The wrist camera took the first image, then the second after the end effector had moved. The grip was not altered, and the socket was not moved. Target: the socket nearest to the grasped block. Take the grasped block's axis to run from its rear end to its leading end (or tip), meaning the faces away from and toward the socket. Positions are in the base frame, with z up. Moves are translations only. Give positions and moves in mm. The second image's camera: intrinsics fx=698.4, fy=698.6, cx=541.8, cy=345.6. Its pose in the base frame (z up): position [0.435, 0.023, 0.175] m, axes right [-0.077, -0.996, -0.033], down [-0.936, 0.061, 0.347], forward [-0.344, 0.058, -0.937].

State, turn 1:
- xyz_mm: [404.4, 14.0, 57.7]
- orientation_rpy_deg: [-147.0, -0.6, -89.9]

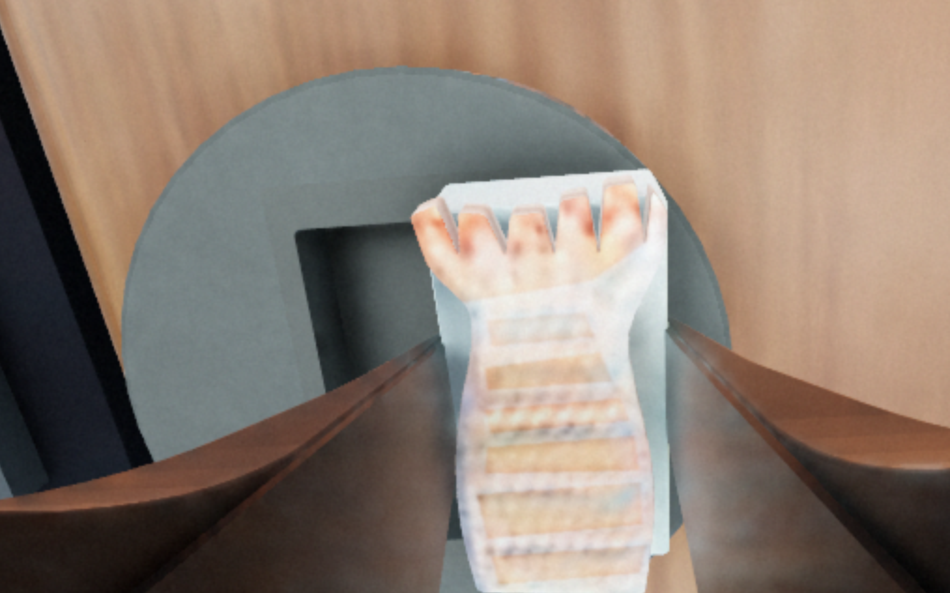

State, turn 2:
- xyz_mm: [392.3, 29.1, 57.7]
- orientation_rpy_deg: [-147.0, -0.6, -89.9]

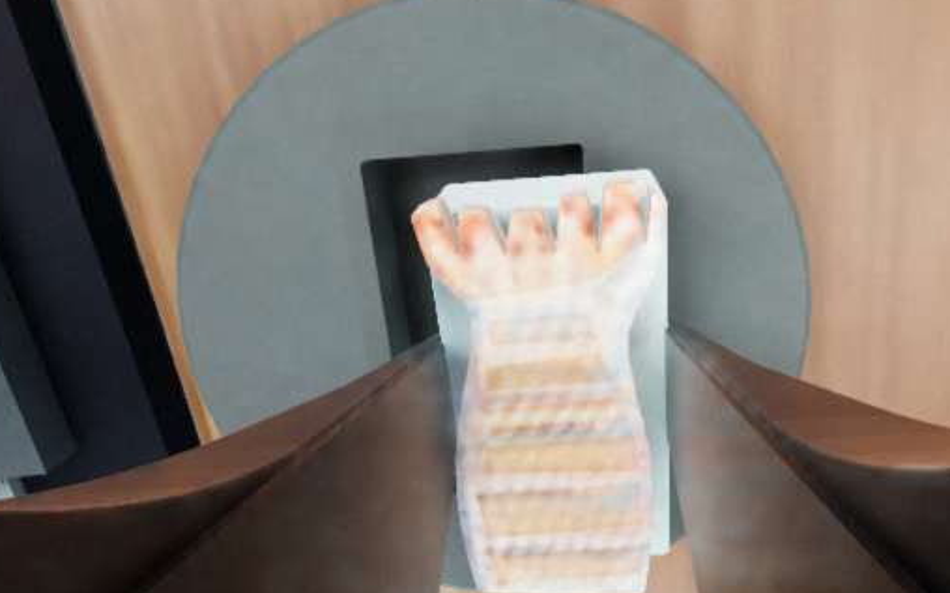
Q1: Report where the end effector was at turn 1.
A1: [404.4, 14.0, 57.7]

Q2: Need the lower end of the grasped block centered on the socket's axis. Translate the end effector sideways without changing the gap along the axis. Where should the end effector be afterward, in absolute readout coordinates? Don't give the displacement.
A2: [393.8, 43.3, 57.7]
